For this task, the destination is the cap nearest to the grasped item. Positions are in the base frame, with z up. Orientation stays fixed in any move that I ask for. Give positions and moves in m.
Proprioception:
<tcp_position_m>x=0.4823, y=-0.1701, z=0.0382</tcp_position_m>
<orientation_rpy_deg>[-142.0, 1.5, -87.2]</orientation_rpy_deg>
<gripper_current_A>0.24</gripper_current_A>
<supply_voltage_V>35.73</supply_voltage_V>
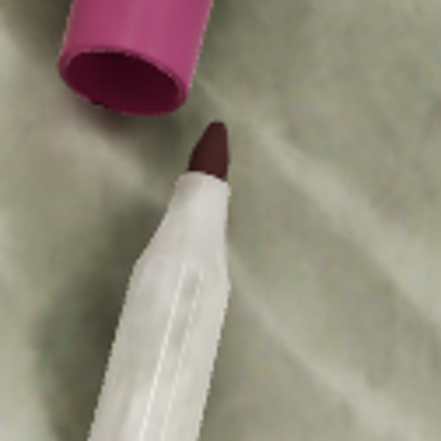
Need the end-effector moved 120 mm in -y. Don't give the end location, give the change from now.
x=0.0000, y=-0.1200, z=0.0000
